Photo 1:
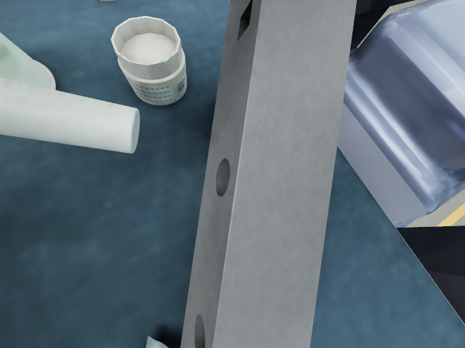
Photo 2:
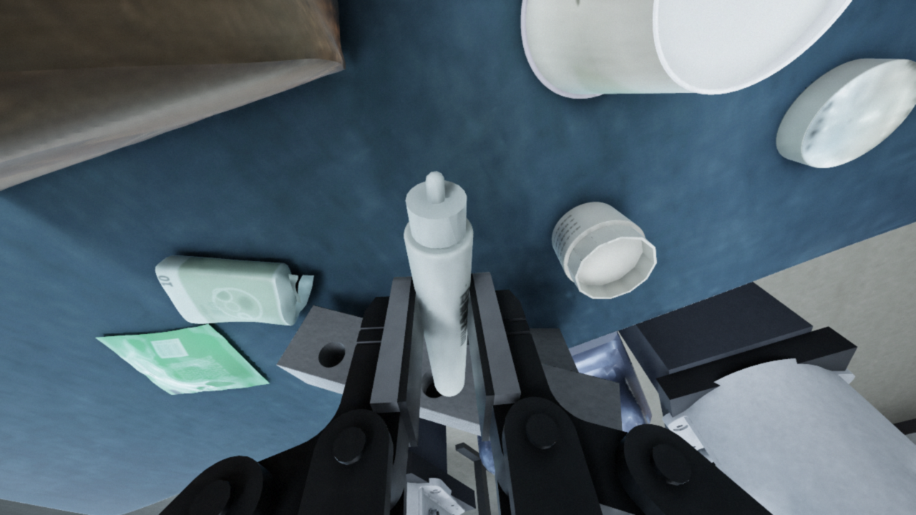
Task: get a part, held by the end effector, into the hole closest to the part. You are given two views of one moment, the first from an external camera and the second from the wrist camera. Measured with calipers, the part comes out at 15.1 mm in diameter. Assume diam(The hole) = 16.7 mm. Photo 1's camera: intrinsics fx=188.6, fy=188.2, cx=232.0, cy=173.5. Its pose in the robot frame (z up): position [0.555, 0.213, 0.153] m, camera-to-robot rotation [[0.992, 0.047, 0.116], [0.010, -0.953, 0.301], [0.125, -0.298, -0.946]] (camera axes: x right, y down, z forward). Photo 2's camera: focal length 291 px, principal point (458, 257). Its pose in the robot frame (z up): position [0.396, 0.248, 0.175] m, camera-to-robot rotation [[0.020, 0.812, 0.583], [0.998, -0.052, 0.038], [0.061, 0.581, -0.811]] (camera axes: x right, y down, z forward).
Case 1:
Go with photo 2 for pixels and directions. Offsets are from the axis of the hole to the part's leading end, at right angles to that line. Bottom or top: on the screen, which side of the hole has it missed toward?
bottom
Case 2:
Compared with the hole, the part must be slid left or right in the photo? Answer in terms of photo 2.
Left
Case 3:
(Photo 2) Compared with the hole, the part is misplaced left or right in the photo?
Right
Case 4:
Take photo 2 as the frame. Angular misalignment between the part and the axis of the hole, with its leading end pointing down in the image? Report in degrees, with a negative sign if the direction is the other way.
3
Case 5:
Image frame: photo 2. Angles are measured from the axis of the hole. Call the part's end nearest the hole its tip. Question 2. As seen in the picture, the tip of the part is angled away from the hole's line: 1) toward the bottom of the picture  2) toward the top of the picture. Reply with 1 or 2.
1
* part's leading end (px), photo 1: (136, 131)
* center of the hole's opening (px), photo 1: (222, 177)
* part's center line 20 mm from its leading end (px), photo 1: (62, 118)
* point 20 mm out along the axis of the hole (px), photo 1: (174, 170)
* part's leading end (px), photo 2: (449, 380)
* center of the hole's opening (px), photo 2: (434, 383)
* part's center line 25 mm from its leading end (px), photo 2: (448, 362)
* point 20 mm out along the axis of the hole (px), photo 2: (432, 373)
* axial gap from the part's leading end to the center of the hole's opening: 34.6 mm
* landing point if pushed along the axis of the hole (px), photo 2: (450, 395)
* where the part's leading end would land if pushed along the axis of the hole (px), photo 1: (229, 150)
